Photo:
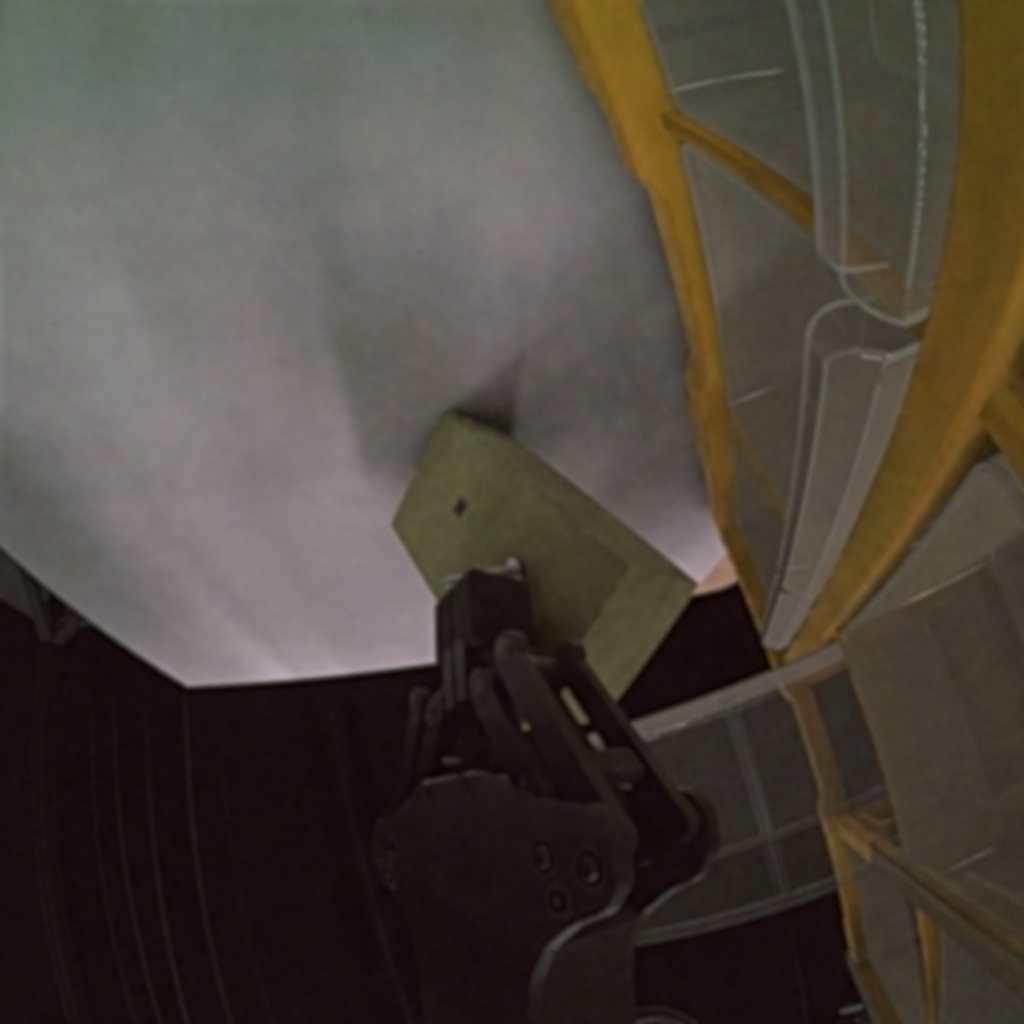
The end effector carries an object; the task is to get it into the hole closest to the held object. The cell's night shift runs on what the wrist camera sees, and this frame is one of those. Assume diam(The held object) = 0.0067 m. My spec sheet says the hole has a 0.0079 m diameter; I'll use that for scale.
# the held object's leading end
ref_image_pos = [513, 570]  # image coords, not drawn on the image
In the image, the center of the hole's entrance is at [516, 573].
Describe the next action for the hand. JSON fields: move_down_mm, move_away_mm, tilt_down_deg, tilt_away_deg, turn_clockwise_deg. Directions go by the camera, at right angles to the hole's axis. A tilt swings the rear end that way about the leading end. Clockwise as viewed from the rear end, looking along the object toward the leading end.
{"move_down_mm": 0.7, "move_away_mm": 2.3, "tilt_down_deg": -16, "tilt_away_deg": 4, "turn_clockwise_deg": 0}
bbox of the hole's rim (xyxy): [507, 559, 526, 588]
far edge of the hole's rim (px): [507, 572]
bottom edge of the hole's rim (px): [513, 587]
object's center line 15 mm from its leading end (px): [470, 579]
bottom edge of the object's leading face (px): [513, 582]
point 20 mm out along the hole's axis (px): [457, 562]
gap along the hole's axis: 3.1 mm
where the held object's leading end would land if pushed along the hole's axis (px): [522, 572]
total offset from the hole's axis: 2.4 mm
